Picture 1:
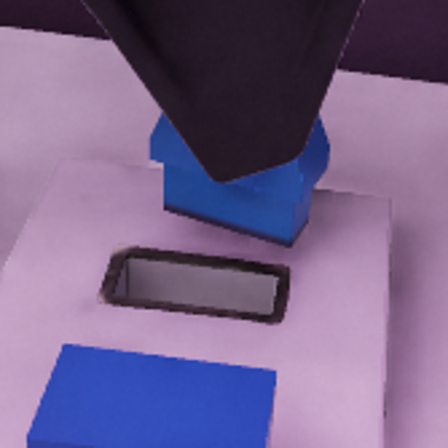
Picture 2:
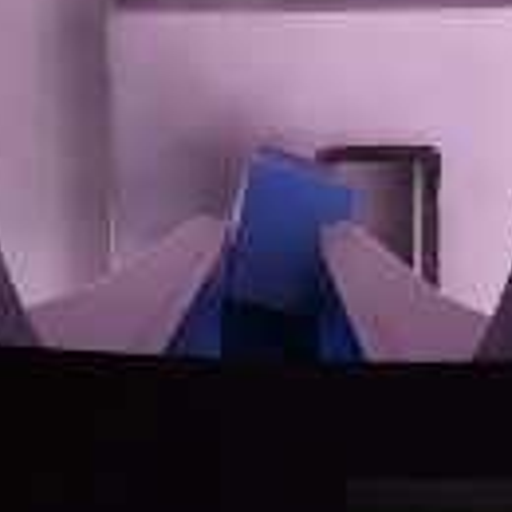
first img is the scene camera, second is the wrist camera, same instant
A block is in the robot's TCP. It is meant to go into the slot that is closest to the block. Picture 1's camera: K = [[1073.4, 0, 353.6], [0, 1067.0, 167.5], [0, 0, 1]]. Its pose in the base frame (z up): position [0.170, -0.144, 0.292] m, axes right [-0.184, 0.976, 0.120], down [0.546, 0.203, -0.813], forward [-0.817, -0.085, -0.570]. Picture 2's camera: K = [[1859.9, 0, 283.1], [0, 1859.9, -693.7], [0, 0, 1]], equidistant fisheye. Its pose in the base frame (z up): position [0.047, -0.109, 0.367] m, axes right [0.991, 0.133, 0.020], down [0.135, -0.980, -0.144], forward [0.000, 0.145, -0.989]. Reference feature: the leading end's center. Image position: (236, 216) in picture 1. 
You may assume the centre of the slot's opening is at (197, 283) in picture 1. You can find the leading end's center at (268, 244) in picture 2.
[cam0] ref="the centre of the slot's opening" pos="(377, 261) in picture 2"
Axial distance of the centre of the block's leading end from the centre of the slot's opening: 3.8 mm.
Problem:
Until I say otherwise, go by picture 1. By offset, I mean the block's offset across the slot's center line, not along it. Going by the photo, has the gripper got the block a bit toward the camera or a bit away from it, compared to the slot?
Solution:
A bit away from the camera, 9.7 mm.
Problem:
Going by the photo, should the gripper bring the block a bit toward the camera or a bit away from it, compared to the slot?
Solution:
A bit toward the camera, 9.7 mm.
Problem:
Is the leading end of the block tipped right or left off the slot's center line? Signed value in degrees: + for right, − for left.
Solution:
0.3
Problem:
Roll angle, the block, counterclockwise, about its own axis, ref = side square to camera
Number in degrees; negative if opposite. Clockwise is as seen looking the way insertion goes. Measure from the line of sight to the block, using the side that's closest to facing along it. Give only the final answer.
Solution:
-21.8
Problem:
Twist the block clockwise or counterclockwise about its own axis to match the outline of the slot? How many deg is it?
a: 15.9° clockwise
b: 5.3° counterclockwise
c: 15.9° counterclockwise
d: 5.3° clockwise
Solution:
c
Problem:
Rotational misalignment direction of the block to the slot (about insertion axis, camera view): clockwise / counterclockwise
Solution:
clockwise
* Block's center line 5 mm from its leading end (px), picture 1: (238, 186)
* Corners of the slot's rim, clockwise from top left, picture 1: (125, 252), (279, 271), (272, 315), (110, 295)
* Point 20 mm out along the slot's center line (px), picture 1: (203, 158)
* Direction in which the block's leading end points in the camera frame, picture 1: [-0.11, 0.83, 0.55]
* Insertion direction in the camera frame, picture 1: [-0.12, 0.81, 0.57]
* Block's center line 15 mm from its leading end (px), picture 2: (266, 306)
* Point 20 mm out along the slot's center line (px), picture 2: (393, 344)
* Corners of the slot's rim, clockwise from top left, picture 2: (331, 162), (424, 160), (421, 356), (330, 359)
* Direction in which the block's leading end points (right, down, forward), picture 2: [0.00, 0.14, 0.99]
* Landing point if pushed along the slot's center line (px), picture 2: (268, 230)
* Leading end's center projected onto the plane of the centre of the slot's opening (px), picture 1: (234, 238)
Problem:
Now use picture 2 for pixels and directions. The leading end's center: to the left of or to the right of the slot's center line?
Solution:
Left
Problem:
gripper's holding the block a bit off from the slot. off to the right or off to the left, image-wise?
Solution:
to the left
